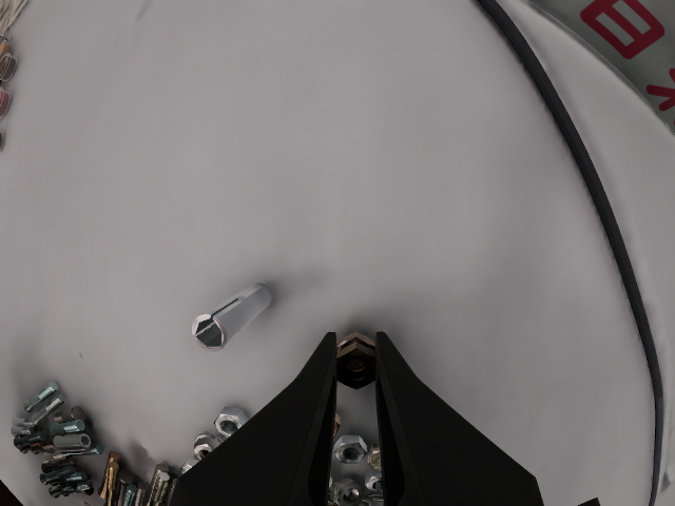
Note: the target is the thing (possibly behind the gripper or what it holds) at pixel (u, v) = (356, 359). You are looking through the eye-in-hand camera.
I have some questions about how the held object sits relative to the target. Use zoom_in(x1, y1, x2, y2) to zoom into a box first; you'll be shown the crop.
zoom_in(310, 290, 420, 400)
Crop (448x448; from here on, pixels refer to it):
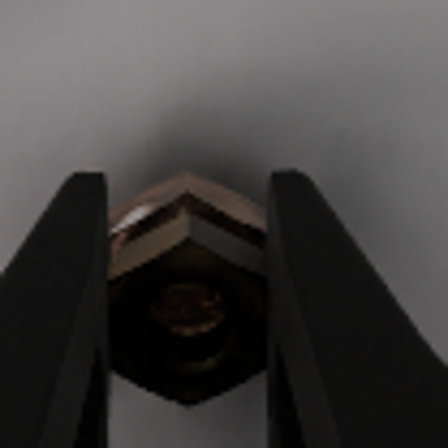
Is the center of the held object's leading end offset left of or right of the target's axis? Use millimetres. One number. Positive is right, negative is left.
0.0
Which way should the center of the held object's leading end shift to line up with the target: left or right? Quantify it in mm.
0.0 mm
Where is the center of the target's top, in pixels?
x=188, y=284
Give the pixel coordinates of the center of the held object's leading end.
x=188, y=294
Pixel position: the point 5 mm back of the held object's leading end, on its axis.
x=188, y=318
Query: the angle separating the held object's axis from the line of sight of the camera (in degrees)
25
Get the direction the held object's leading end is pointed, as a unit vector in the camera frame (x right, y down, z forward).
[0.05, -0.08, 1.00]
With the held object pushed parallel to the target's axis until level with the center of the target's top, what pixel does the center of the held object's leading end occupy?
x=187, y=289
